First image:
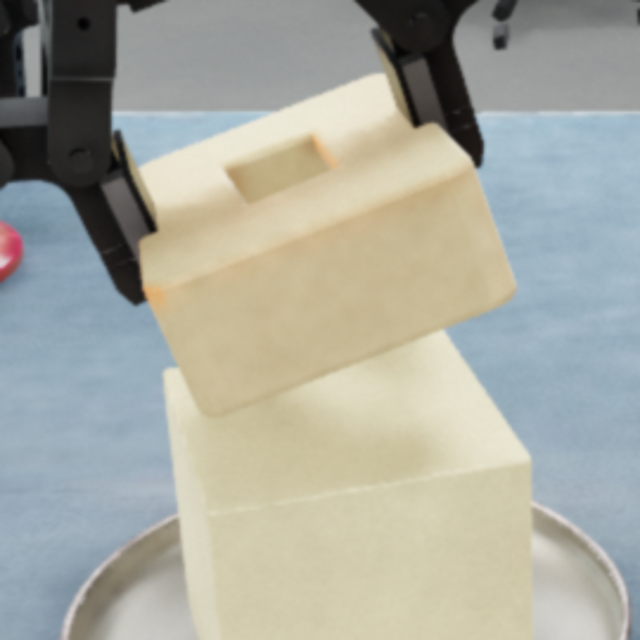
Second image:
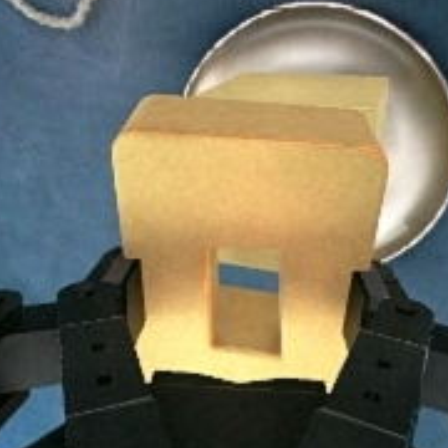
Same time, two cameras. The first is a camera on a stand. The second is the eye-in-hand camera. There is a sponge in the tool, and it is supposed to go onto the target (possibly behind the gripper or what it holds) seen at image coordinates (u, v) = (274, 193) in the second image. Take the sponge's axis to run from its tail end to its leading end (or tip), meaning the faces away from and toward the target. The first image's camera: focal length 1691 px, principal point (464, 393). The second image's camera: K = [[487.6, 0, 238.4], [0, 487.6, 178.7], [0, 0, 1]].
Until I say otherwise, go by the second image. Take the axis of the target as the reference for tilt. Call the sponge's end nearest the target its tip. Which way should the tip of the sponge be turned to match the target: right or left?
Right

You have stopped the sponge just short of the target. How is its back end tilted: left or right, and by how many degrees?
Right, 17°

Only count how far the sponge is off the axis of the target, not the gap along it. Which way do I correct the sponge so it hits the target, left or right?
right

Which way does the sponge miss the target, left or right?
left

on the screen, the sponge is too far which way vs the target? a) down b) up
a

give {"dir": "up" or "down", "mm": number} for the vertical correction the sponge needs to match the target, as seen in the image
{"dir": "up", "mm": 7.7}

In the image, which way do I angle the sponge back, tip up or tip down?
Tip down

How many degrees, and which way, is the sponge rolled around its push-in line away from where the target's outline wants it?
4° clockwise.

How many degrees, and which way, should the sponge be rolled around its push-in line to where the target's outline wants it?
4° counterclockwise.

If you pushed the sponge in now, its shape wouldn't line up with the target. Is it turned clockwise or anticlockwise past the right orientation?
It's turned clockwise past it.
